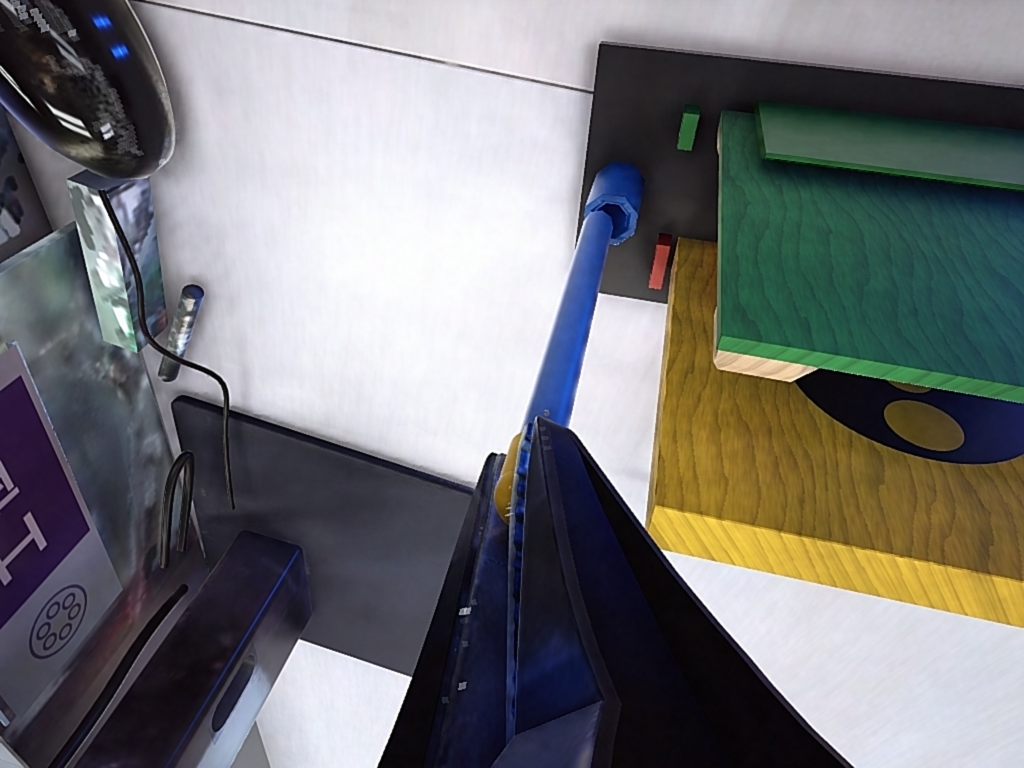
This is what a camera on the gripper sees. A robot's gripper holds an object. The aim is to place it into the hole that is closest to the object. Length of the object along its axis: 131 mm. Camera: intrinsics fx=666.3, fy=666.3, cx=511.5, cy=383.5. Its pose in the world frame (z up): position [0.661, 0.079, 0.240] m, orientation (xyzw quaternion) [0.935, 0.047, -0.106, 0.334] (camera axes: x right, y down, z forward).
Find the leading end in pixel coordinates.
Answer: (599, 220)

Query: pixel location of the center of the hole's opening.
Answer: (610, 220)

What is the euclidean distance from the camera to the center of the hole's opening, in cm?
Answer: 23.9 cm

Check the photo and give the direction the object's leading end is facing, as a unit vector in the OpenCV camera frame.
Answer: [0.21, -0.61, 0.77]

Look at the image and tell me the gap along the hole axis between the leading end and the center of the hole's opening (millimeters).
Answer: 8.9 mm

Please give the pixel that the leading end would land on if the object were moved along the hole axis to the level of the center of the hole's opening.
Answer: (602, 209)

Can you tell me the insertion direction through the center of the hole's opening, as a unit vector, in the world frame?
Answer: [0.00, 0.00, -1.00]

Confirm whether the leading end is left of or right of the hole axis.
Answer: left

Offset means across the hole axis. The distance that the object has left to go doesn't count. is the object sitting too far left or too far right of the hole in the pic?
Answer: too far left

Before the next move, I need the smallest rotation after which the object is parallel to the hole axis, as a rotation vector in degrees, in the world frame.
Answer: [1, -1, 0]

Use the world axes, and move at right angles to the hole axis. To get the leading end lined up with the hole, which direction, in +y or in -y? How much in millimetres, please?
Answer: -y, 3.6 mm

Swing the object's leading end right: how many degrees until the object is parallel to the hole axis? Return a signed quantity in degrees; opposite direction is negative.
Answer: 1

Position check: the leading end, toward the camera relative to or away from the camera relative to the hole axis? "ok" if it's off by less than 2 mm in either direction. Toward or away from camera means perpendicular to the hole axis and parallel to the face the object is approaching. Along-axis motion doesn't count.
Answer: toward

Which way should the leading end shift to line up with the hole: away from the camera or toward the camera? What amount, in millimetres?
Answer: away, 3.1 mm

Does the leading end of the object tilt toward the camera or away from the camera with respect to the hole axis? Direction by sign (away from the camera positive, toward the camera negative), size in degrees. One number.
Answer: 1

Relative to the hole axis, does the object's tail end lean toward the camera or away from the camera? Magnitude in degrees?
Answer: toward, 1°
